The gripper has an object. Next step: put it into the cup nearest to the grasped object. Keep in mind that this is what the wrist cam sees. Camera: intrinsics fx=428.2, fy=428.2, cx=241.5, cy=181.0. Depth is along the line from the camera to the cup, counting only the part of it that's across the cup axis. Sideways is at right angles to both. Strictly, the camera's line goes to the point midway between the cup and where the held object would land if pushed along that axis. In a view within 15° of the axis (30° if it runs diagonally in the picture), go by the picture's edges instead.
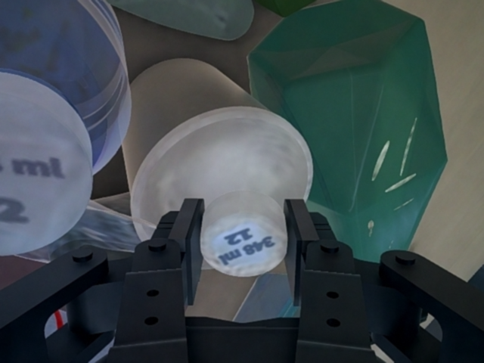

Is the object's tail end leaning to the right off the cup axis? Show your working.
Leading end at [243, 222]
10 mm back along its center line: [243, 241]
If it were straight, that would be at [254, 239]
The difference has a component of 9.5 px to the left
At about 2.86 px/mm, that's 9.5 / 2.86 = 3.3 mm
Its tail end leans asin(3.3 / 10) = 19° that way, so its leading end points to the right
Answer: No
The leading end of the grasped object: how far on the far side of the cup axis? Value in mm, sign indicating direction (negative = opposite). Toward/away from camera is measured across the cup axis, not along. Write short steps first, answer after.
Leading end at [243, 222], cup at [229, 199]
Gap along the axis ≈ 15.0 mm
Pushed straight in, it lands at [229, 199]
Its miss has a component of 0.5 px further from the camera
Scale that way ≈ 1.89 px/mm
Offset = 0.5 / 1.89 = 0.3 mm
Answer: 0.3
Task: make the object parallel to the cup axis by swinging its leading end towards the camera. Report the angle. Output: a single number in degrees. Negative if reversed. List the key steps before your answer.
Leading end at [243, 222]
10 mm back along its center line: [243, 241]
If it were straight, that would be at [254, 239]
The difference has a component of 2.9 px nearer to the camera
At about 1.94 px/mm, that's 2.9 / 1.94 = 1.5 mm
Its tail end leans asin(1.5 / 10) = 9° that way, so its leading end points further from the camera
Answer: 9
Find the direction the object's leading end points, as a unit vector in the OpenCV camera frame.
[0.00, -0.57, 0.82]
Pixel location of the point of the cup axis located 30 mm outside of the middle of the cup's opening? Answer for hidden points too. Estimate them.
[259, 248]
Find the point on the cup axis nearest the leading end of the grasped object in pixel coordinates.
[243, 222]
